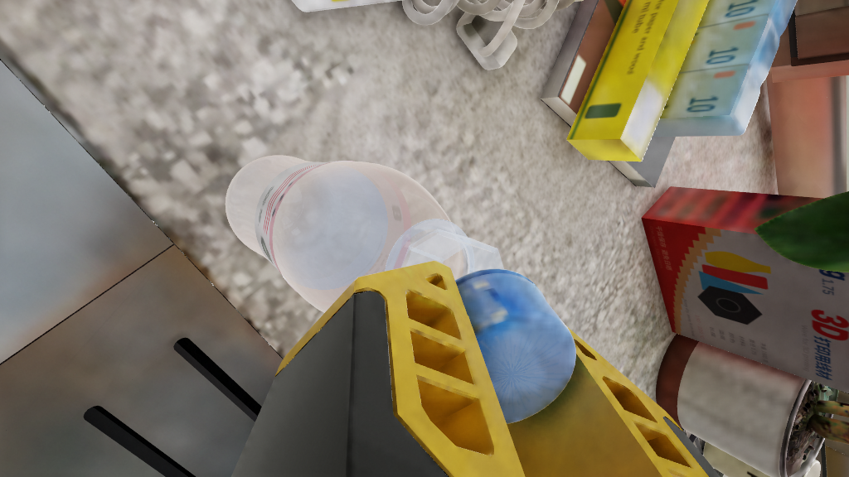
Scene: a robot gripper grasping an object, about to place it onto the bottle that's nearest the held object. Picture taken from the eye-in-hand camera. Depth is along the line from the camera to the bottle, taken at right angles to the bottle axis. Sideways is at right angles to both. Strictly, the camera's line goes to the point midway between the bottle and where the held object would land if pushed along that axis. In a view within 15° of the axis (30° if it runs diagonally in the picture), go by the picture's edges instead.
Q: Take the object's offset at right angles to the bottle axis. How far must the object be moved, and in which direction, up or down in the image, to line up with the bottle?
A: 6.7 mm up
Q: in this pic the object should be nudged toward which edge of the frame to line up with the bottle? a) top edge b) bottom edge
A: a
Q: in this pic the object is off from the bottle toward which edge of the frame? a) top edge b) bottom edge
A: b
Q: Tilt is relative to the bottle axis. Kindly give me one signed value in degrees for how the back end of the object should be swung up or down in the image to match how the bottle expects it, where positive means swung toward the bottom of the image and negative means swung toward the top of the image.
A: -21.1°
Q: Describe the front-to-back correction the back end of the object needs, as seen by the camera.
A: Leaning away from the camera
